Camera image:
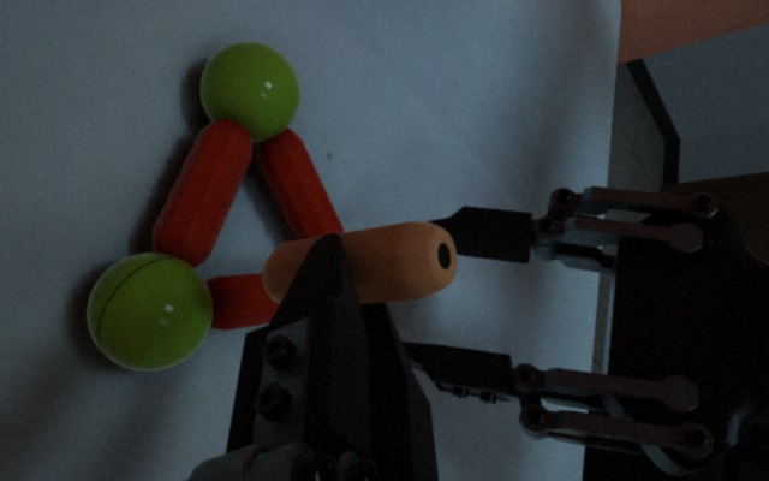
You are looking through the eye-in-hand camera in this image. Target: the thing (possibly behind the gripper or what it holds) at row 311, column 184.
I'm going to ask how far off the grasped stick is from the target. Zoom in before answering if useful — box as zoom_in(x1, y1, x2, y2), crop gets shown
zoom_in(100, 10, 560, 470)
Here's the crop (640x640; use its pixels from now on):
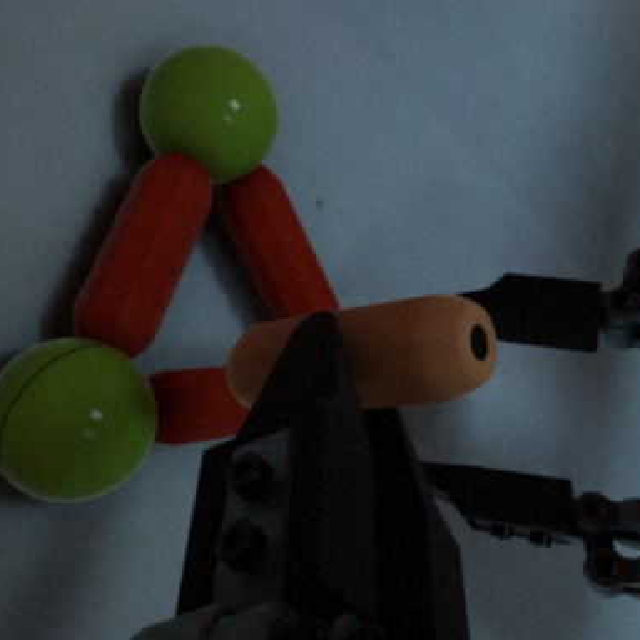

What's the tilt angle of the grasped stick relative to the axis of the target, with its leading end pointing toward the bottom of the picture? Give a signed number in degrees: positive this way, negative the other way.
+3

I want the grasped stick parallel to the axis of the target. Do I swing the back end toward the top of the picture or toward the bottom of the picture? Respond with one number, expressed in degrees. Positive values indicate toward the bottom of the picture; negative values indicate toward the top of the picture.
+3

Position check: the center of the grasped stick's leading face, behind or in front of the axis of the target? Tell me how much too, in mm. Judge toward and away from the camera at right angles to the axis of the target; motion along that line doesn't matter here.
13.3 mm behind

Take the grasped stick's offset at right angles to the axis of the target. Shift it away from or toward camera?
Toward

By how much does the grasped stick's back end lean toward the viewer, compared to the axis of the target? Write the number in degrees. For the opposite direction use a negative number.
-7

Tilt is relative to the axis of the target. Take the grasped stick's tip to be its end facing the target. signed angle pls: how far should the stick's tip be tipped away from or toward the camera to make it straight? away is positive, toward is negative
+7°

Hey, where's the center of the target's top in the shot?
(117, 418)

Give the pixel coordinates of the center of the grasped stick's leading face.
(247, 372)

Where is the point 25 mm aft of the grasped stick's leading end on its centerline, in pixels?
(351, 359)

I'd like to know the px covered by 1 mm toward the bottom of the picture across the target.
5.0

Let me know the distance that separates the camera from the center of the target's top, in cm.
17.4 cm

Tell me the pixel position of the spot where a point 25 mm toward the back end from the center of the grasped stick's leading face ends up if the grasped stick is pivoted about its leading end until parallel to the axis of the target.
(340, 366)

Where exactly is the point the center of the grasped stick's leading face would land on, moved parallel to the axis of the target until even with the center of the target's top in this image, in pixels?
(173, 376)
